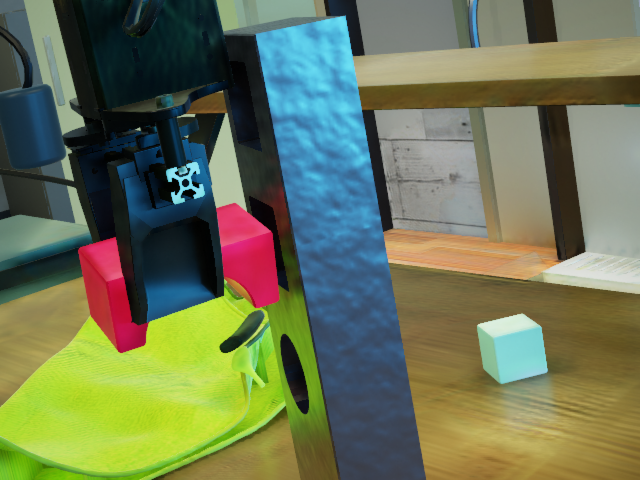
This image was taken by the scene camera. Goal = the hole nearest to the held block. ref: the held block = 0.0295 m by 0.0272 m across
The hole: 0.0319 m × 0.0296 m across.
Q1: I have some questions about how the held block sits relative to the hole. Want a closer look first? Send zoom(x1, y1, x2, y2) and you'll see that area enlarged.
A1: zoom(20, 100, 350, 430)
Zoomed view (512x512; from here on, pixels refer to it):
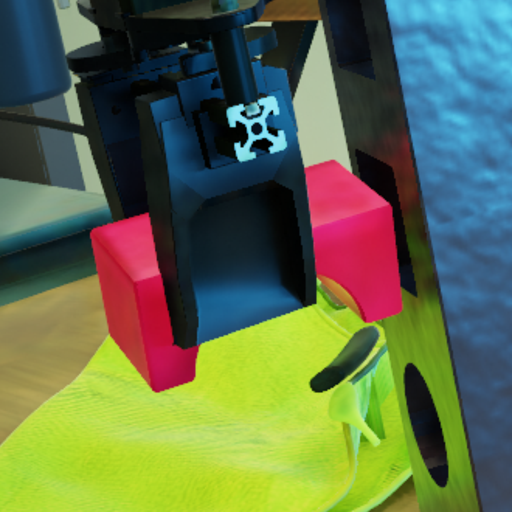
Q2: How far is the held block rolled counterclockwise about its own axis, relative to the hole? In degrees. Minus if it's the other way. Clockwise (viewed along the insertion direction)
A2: -14
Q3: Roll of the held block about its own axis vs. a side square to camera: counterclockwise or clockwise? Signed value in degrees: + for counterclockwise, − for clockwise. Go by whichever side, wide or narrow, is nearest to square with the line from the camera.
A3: -29
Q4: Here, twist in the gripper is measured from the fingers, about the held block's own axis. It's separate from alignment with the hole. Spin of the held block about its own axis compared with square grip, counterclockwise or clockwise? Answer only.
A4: Clockwise
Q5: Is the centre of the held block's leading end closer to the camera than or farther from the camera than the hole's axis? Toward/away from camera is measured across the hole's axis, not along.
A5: Farther
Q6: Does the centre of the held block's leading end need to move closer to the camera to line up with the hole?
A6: Yes
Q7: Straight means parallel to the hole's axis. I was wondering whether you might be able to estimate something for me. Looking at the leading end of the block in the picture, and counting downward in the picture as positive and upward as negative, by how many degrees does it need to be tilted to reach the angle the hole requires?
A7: +3°
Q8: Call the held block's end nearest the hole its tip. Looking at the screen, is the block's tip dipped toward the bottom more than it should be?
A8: No
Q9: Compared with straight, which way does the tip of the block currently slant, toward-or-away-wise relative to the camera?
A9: Away from the camera
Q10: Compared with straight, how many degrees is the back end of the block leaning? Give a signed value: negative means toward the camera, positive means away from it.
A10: -7°
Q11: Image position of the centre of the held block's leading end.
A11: [369, 234]
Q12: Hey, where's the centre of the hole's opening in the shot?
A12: [385, 221]
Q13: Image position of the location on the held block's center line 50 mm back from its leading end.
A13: [159, 299]
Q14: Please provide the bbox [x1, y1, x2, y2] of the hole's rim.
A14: [354, 148, 418, 299]
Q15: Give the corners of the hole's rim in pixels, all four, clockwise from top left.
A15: [354, 148], [392, 167], [418, 299], [378, 271]
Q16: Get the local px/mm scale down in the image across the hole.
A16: 4.5
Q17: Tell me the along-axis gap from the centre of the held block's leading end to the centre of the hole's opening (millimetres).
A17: 3.4 mm
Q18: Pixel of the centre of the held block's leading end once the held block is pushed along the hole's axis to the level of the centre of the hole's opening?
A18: [384, 230]
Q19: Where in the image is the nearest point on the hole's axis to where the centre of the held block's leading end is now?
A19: [370, 225]
